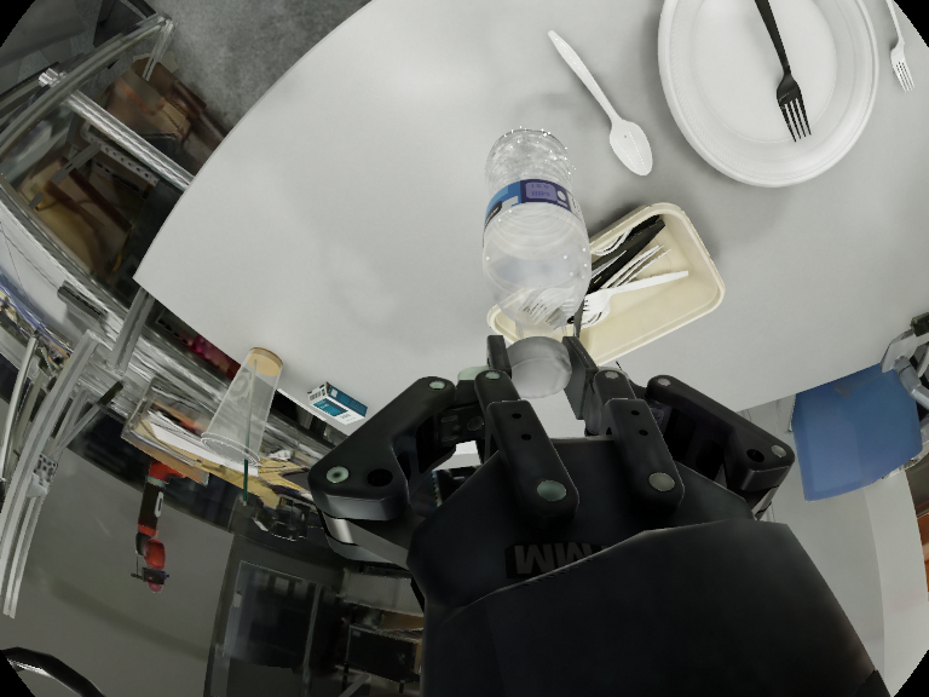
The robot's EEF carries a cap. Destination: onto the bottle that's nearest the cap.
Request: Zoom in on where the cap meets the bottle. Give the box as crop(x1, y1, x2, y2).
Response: crop(470, 270, 610, 410)
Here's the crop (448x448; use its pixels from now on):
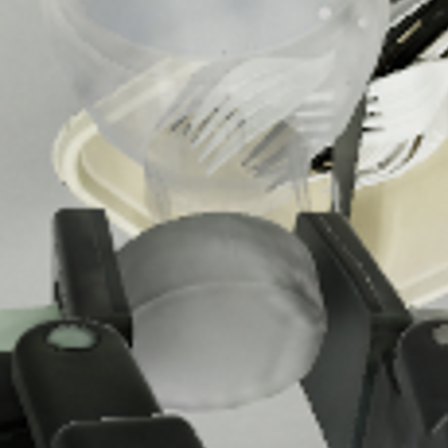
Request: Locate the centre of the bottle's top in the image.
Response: (229, 211)
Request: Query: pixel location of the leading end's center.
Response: (205, 281)
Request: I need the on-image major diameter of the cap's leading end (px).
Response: 219
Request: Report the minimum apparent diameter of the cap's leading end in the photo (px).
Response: 135
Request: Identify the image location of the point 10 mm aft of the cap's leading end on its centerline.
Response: (214, 341)
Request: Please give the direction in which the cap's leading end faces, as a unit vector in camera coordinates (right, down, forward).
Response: [0.00, -0.76, 0.65]
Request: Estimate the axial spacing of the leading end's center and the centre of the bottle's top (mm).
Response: 14.6
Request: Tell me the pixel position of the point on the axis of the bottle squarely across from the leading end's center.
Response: (232, 293)
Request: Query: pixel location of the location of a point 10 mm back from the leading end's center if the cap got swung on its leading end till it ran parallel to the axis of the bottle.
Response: (207, 343)
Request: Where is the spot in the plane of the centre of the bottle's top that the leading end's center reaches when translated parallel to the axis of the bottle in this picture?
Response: (203, 199)
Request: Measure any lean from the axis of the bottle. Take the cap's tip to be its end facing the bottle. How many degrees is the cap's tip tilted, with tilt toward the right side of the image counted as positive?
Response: -6°
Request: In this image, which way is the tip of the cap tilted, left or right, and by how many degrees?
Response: Left, 6 degrees
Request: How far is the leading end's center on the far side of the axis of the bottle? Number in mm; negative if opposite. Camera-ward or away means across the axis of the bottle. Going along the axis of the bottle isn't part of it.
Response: -2.9
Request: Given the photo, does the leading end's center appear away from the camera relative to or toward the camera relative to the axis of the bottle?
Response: toward
